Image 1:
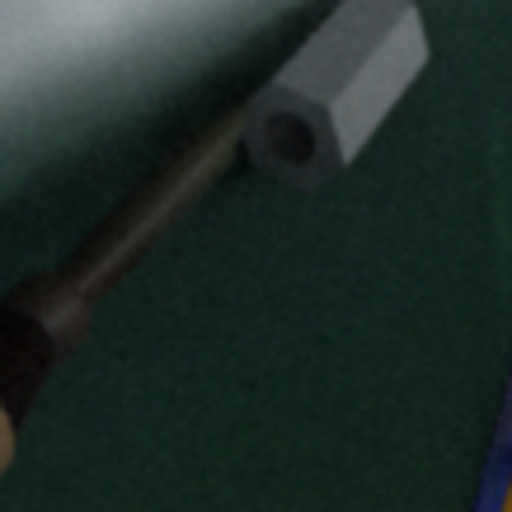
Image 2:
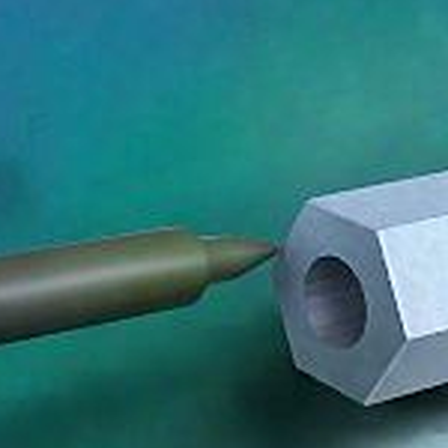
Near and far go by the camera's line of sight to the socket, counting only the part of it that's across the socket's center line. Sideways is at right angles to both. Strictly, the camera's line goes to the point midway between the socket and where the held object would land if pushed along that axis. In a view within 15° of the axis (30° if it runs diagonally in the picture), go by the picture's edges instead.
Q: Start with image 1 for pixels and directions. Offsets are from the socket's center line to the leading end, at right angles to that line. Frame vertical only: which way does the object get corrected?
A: Toward the bottom
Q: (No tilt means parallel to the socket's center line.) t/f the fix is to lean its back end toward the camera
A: false
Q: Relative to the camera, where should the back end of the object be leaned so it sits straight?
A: Away from the camera
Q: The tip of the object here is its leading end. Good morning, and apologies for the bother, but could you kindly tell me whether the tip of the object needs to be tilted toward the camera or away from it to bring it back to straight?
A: Toward
